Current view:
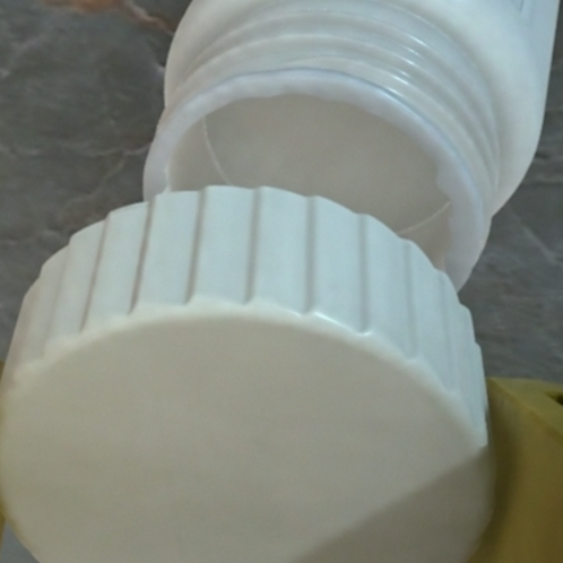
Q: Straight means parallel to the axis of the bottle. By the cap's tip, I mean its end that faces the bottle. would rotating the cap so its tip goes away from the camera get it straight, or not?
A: no
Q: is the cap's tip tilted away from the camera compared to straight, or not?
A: yes
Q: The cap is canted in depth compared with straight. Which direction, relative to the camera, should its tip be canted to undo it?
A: Toward the camera
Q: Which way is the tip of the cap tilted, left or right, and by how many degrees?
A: Left, 10 degrees
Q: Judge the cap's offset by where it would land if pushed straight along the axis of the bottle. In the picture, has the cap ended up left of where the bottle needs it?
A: Yes
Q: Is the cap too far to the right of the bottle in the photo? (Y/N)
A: N
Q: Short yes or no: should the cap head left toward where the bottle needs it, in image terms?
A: No
